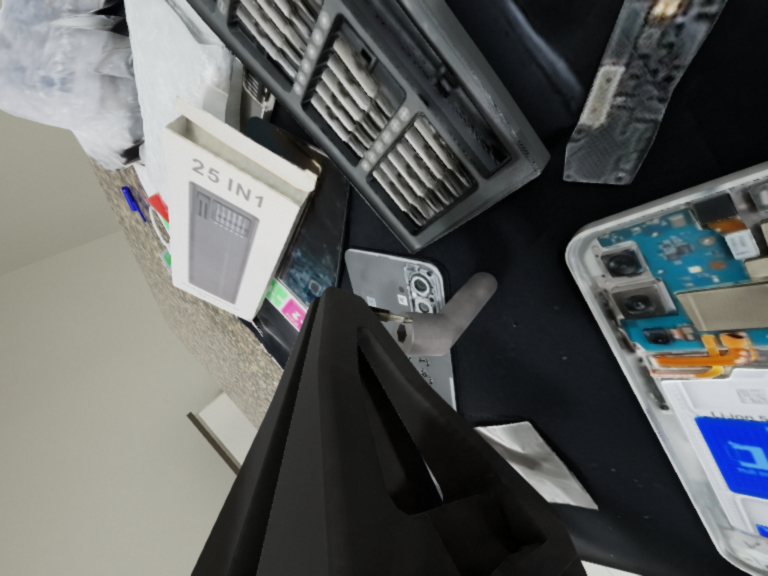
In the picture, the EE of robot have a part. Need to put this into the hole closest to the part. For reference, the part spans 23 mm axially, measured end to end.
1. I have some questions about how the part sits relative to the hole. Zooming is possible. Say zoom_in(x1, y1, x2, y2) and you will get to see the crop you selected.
zoom_in(360, 270, 460, 370)
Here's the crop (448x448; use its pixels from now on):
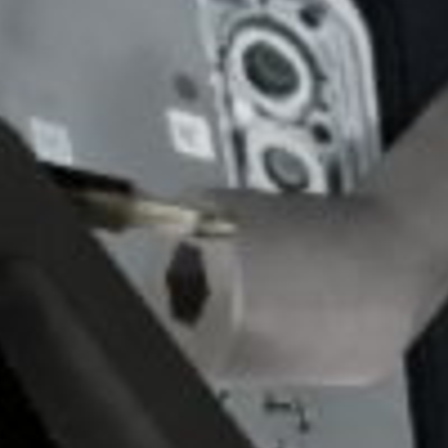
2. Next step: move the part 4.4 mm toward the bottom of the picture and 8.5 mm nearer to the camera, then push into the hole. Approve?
No. That move goes the wrong way. Swing the part's tail end 9° toward the bottom of the picture and 4° nearer to the camera, pivoting on its leading end. Move the part 4.4 mm toward the bottom of the picture and 8.5 mm further from the camera. Then guide it straight in.
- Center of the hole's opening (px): (186, 284)
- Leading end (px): (231, 230)
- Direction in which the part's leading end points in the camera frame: [0.91, 0.23, 0.33]
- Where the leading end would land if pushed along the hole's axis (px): (239, 231)
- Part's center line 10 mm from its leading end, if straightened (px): (115, 225)
